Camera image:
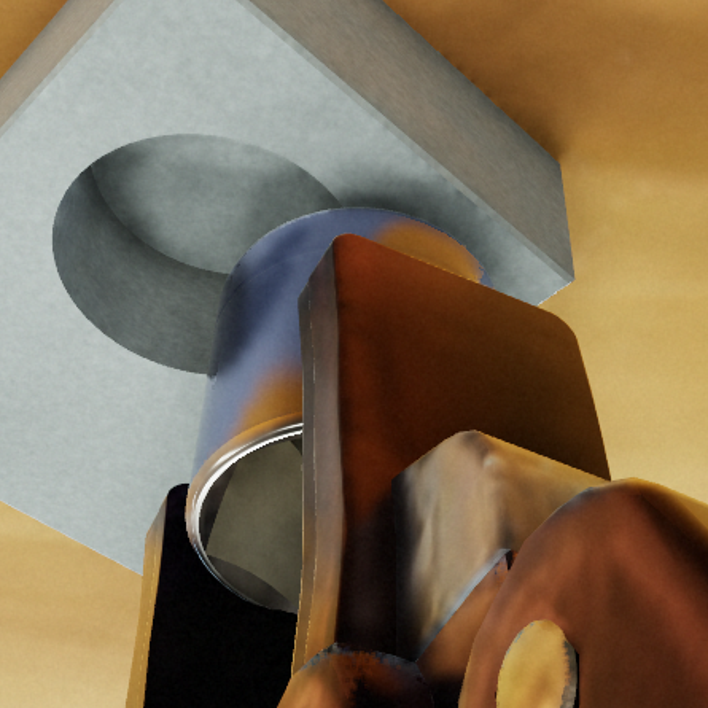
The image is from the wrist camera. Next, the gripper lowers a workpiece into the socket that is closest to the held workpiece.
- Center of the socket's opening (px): [209, 265]
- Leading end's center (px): [360, 310]
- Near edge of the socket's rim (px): [219, 136]
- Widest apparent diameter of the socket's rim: 315 px
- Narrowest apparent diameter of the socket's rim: 236 px
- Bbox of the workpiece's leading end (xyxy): [223, 198, 497, 407]
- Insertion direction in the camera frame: [0.03, -0.70, 0.72]
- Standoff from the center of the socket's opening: 2.2 mm
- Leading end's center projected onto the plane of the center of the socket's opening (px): [361, 296]

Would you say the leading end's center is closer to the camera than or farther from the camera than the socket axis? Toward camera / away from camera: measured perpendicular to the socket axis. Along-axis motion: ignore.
Farther

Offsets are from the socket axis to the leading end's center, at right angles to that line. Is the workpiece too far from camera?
Yes

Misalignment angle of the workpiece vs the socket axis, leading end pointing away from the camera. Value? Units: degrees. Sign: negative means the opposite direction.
1

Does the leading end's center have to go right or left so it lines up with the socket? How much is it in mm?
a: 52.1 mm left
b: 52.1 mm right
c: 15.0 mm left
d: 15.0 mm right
c
